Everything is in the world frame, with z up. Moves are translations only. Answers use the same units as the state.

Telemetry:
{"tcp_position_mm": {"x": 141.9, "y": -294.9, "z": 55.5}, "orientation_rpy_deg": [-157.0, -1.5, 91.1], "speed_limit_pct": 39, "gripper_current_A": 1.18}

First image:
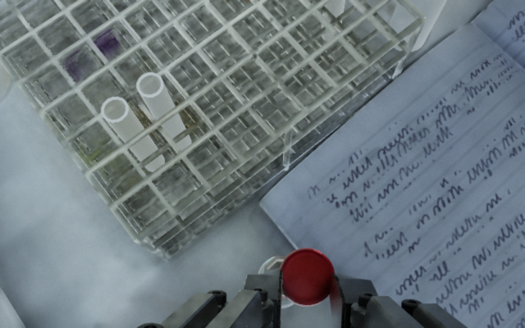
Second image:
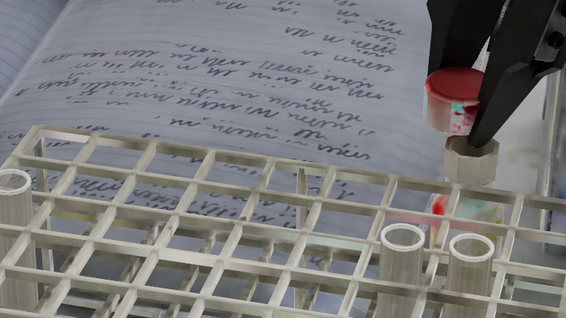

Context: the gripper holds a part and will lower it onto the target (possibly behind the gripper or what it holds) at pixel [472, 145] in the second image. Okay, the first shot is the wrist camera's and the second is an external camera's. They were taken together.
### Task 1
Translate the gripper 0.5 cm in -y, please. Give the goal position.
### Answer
{"x": 141.9, "y": -299.9, "z": 55.5}

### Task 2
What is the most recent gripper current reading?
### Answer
1.18 A
